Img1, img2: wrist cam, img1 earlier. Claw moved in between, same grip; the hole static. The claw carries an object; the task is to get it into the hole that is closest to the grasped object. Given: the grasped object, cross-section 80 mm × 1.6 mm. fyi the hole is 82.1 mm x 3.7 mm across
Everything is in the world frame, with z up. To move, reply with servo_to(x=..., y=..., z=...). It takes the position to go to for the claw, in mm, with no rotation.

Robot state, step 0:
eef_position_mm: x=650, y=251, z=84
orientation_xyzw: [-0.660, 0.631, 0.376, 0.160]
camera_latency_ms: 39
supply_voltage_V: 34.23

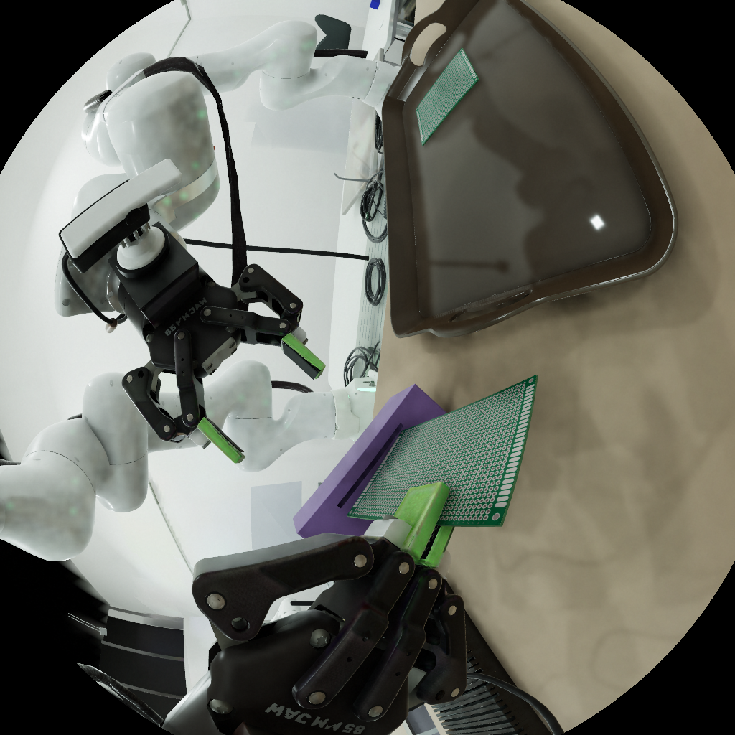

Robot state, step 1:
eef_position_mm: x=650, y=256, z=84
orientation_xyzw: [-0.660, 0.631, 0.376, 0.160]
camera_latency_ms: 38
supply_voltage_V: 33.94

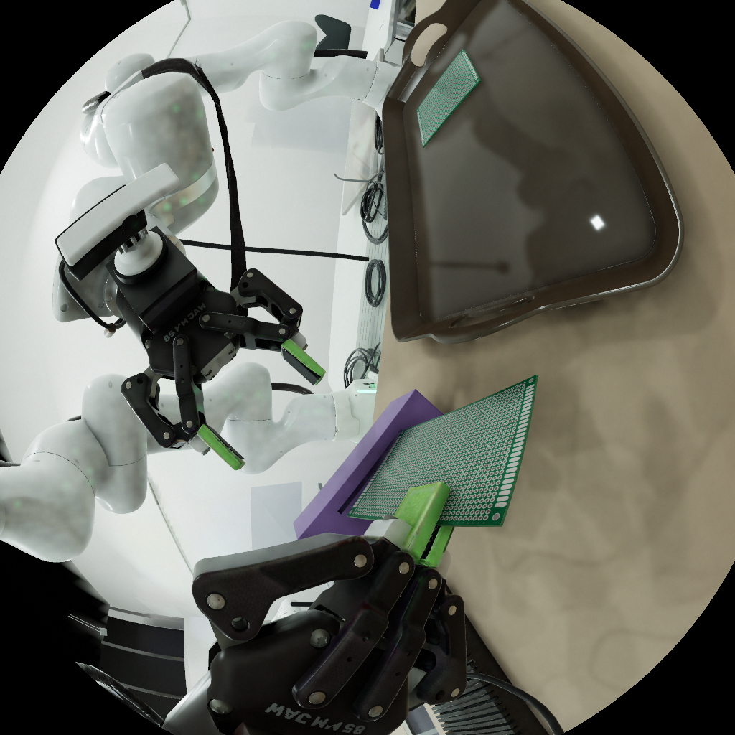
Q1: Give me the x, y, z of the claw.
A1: x=650, y=256, z=84
